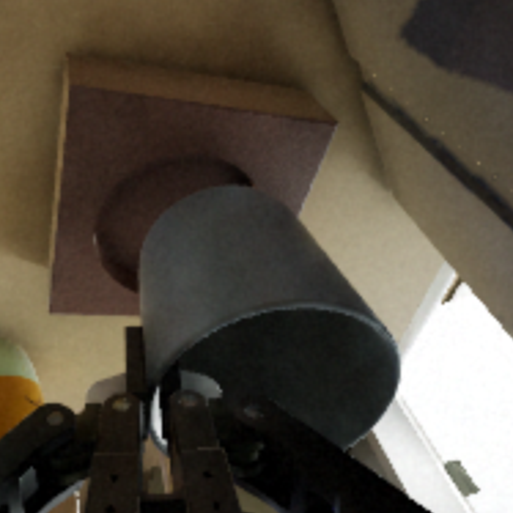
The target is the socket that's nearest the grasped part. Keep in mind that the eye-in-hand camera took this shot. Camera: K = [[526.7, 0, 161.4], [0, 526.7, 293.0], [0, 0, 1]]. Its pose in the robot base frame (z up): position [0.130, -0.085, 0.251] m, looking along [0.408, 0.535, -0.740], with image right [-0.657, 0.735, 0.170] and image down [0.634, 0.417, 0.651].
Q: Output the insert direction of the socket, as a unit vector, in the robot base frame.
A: [0.00, 0.00, -1.00]
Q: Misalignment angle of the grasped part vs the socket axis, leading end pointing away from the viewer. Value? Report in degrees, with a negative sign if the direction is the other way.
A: 5
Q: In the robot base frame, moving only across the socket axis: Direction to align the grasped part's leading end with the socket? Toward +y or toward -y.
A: -y
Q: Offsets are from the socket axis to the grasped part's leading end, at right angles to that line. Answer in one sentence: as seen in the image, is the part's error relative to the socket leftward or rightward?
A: Its error is rightward.
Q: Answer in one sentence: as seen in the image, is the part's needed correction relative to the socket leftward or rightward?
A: Its needed correction is leftward.
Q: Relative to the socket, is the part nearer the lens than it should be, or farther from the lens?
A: Farther
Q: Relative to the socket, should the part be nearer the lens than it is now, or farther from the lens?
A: Nearer
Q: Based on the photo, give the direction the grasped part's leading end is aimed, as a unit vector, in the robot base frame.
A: [0.01, 0.09, -1.00]
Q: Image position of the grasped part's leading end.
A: [221, 259]
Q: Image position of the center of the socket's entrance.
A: [180, 233]
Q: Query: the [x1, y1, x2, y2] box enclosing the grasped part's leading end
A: [139, 184, 302, 322]
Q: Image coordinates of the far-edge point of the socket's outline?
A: [204, 291]
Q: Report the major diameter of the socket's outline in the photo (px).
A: 173
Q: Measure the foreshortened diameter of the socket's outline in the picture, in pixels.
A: 139
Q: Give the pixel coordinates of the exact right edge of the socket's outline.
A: [262, 201]
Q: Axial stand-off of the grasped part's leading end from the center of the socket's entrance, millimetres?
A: 21.5 mm
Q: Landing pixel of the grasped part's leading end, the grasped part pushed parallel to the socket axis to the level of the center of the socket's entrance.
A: [210, 234]
